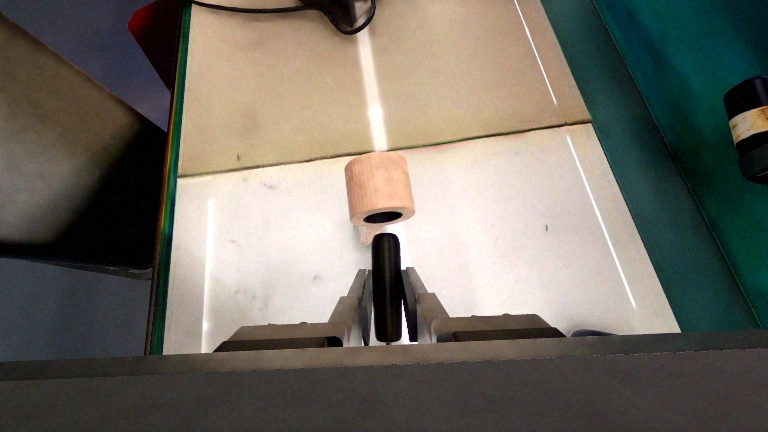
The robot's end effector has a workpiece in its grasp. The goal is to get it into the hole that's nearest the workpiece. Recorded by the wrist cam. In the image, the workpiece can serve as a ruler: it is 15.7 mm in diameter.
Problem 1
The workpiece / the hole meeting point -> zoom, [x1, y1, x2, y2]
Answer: [310, 170, 500, 360]
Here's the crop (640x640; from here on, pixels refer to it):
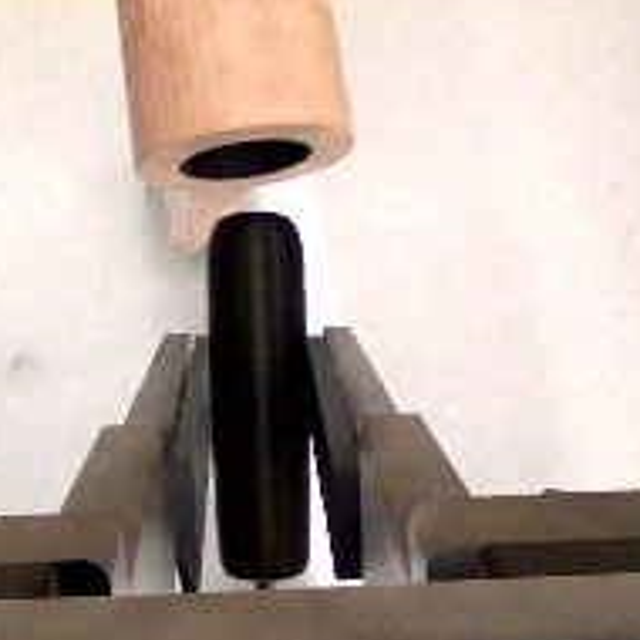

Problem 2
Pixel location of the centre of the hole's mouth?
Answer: [246, 161]

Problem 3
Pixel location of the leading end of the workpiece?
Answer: [253, 216]

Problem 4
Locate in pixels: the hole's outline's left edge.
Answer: [183, 170]

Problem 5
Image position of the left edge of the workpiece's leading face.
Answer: [212, 218]

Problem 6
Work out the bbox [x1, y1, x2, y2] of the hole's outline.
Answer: [183, 140, 308, 179]

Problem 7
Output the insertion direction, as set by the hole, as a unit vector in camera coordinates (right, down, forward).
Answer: [-0.14, -0.95, 0.28]

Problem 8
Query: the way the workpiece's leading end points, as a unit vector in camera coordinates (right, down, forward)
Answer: [-0.03, -0.96, 0.27]

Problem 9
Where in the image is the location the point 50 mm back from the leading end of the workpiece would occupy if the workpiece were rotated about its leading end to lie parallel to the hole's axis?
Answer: [302, 549]

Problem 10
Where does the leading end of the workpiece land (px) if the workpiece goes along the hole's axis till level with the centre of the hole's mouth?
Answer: [245, 160]

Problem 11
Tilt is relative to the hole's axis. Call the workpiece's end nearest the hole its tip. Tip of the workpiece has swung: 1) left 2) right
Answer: 2

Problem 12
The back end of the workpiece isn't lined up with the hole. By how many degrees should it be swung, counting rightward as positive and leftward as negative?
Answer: +6°

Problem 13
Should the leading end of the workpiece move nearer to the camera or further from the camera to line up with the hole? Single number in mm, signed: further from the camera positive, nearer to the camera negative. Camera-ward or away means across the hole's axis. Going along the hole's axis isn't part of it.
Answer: 0.1

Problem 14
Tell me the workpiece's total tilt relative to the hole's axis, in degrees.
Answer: 6 degrees
